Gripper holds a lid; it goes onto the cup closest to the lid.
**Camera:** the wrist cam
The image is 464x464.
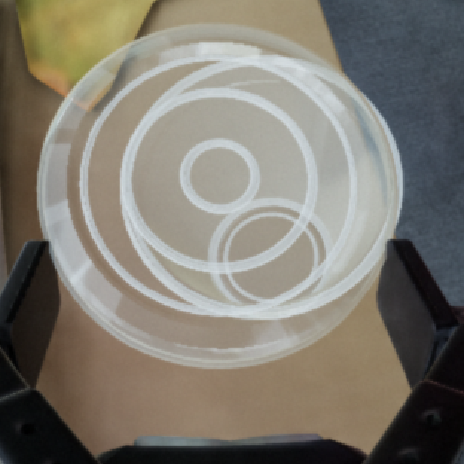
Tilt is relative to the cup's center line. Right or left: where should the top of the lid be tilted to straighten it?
left
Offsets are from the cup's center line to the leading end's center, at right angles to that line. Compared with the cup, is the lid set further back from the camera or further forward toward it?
Further forward
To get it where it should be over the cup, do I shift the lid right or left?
right
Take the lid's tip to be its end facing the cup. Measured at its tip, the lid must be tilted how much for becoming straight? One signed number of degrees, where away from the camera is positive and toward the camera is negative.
-3°
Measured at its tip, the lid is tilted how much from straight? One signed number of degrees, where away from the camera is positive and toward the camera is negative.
+3°
